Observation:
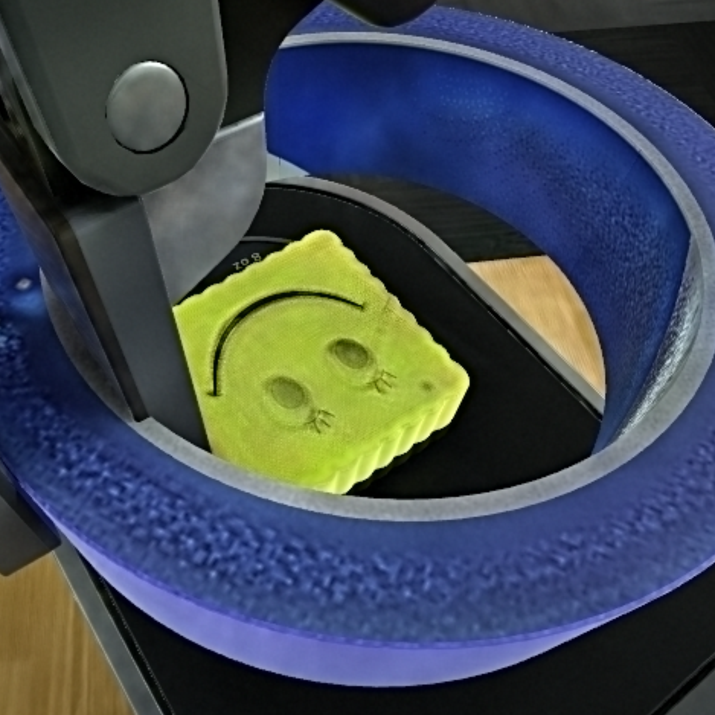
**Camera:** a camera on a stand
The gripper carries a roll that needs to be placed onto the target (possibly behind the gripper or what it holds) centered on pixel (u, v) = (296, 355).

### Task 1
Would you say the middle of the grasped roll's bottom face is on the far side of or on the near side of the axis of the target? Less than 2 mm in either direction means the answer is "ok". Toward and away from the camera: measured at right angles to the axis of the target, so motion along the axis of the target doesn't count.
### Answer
Near side
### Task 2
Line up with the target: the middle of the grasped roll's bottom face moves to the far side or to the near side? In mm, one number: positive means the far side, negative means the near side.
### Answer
9.2
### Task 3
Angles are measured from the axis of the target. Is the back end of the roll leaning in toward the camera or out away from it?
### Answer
away
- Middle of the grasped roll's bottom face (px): [353, 333]
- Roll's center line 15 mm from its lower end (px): [365, 264]
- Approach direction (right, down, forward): [0.01, 0.45, 0.89]
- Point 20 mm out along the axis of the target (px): [297, 291]
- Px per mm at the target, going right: 5.0
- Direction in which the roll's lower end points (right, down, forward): [-0.01, 0.51, 0.86]
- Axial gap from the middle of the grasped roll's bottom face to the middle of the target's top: 22.1 mm
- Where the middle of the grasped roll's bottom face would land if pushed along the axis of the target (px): [343, 400]
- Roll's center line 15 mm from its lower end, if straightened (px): [364, 270]
